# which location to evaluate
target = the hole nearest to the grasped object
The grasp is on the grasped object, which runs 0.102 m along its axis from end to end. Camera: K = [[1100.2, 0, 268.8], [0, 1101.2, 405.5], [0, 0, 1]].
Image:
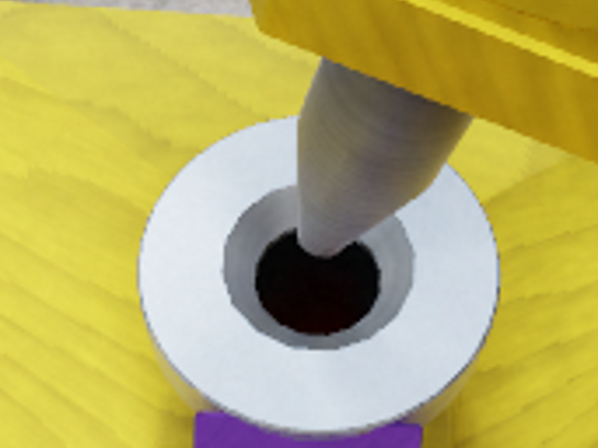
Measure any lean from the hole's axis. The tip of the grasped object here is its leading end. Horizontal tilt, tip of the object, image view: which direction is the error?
Left

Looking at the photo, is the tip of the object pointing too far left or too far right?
It's pointing too far left.

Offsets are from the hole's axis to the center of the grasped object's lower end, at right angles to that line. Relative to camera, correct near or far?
Far

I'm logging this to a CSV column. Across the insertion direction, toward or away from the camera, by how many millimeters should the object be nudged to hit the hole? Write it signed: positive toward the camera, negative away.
-2

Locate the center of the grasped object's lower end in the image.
(320, 236)

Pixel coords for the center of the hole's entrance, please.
(318, 263)

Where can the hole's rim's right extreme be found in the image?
(408, 267)

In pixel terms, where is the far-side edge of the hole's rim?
(322, 187)

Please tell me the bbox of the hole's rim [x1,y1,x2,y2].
[230, 187, 407, 343]

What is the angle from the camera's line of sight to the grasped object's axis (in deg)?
36°

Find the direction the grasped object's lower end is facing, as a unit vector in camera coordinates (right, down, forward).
[-0.23, 0.38, 0.89]

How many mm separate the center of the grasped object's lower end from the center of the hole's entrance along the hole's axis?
8 mm

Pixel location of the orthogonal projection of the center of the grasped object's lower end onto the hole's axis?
(321, 214)

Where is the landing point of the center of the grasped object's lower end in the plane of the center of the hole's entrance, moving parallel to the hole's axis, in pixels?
(317, 284)
